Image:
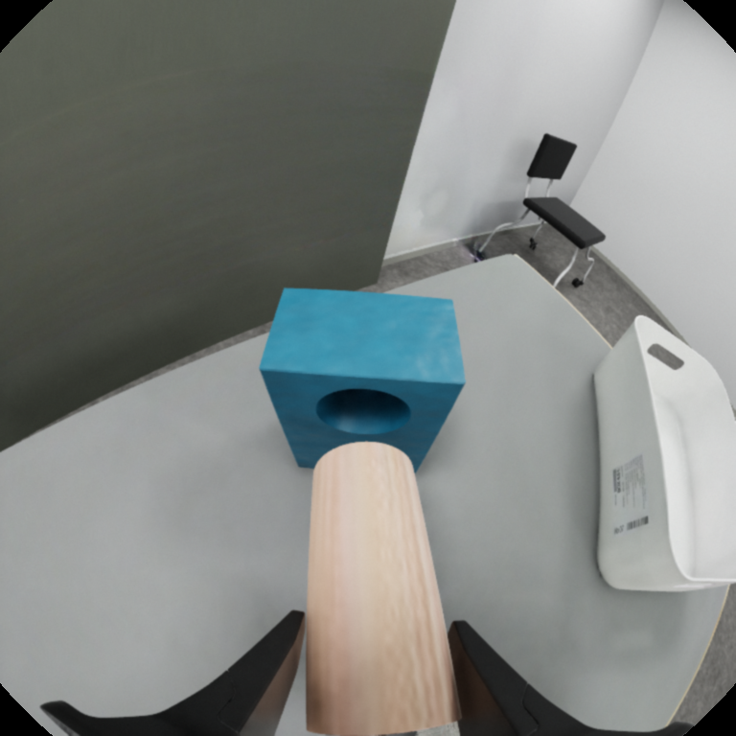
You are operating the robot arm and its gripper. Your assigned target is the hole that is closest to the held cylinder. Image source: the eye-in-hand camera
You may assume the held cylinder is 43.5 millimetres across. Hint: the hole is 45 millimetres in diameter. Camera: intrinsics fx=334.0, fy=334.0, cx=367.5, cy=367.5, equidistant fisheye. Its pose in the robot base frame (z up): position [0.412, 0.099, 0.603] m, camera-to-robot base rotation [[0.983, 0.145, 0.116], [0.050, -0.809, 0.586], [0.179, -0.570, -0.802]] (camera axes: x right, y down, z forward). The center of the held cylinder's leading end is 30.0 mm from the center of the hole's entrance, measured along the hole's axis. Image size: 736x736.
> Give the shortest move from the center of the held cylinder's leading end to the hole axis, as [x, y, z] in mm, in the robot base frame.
[-2.1, 0.0, 1.0]
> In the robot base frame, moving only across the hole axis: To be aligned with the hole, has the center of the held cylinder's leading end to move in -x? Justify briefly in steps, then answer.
Move right ≈ -1.9 mm, along [0.99, 0.00, 0.14]
Move away from the camera ≈ -1.3 mm, along [0.14, 0.00, -0.99]
x: -1.9 × 0.99 + -1.3 × 0.14 = -2.1 mm
Final answer: yes
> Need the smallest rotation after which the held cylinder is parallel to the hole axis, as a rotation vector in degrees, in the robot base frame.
[23, 0, -2]
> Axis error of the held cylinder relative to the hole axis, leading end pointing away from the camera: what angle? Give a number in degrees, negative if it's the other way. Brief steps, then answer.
If it were straight, the held cylinder would be seen about 73° from end-on
It's seen about 51° from end-on
Its rear end leans 73 - 51 = 22° towards the camera, so its leading end points away from the camera
Final answer: +22
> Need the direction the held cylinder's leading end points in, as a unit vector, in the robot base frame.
[-0.04, 0.92, -0.39]
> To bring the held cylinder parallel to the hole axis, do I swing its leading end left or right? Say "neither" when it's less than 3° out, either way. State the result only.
right
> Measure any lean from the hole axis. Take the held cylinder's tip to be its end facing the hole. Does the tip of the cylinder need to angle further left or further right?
Further right
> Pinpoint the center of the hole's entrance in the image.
x=363, y=414
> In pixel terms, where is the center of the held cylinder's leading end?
x=363, y=476
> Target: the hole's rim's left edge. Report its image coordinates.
x=315, y=411
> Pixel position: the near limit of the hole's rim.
x=364, y=388
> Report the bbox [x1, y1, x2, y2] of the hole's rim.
[315, 388, 411, 434]
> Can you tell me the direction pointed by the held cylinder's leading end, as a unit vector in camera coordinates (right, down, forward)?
[-0.06, -0.53, 0.85]
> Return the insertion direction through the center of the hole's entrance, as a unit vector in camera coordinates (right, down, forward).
[0.05, -0.81, 0.59]
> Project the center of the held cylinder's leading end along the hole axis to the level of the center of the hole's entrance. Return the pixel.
x=367, y=415
